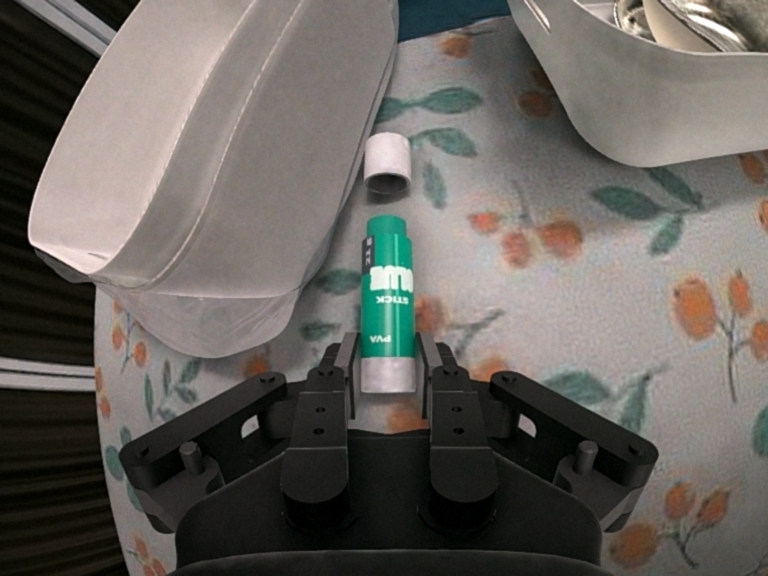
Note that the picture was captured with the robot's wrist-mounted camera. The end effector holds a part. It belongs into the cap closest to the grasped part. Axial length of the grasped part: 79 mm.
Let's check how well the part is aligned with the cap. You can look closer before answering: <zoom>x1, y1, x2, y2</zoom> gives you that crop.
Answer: <zoom>210, 90, 510, 390</zoom>
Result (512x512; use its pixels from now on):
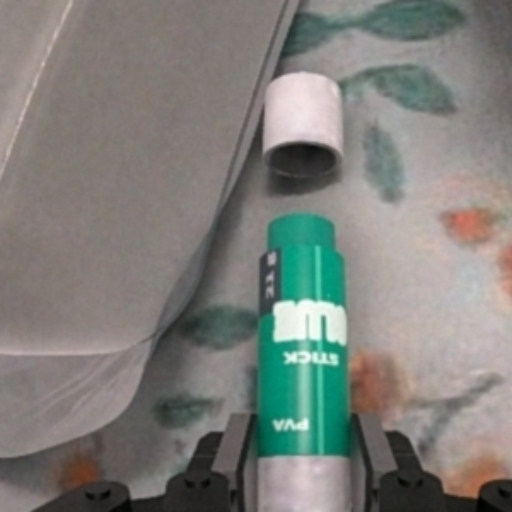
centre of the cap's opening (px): [302, 160]
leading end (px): [301, 228]
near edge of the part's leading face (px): [301, 212]
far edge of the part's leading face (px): [301, 242]
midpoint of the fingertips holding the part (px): [304, 459]
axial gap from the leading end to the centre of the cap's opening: 23 mm
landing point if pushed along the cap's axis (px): [302, 156]
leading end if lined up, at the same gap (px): [301, 231]
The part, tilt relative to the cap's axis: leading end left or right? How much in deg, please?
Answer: 1° left
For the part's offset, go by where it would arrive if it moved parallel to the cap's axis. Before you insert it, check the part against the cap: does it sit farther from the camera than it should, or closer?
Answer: Closer
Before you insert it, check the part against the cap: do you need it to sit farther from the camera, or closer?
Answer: Farther
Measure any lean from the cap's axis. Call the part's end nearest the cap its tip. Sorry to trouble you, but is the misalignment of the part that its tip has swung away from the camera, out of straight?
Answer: Yes
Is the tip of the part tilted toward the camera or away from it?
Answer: away
